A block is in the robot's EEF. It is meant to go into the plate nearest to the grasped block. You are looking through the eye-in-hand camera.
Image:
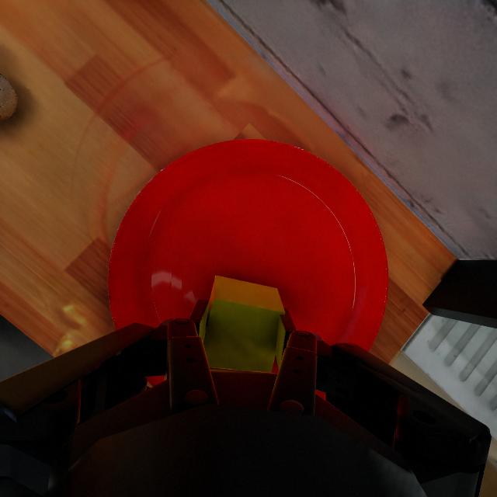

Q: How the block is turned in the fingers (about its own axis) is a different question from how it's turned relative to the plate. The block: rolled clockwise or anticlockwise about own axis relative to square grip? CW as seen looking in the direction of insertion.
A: clockwise
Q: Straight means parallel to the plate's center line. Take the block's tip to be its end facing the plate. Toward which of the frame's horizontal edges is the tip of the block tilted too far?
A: Toward the top edge
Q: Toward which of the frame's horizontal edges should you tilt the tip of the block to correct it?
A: Toward the bottom edge
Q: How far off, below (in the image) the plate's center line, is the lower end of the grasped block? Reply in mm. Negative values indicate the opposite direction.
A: 20.5
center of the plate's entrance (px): (258, 279)
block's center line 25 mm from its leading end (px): (245, 323)
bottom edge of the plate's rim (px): (258, 419)
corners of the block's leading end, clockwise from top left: (215, 274), (277, 288), (263, 349), (200, 337)
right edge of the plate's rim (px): (386, 277)
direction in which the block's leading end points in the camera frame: [-0.15, -0.03, 0.99]
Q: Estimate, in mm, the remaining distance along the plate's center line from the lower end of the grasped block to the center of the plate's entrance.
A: Hard to tell from nearly end-on: probably 0 to 7 mm. A look from the side would help.
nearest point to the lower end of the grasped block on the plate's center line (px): (258, 279)
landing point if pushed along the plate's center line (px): (239, 311)
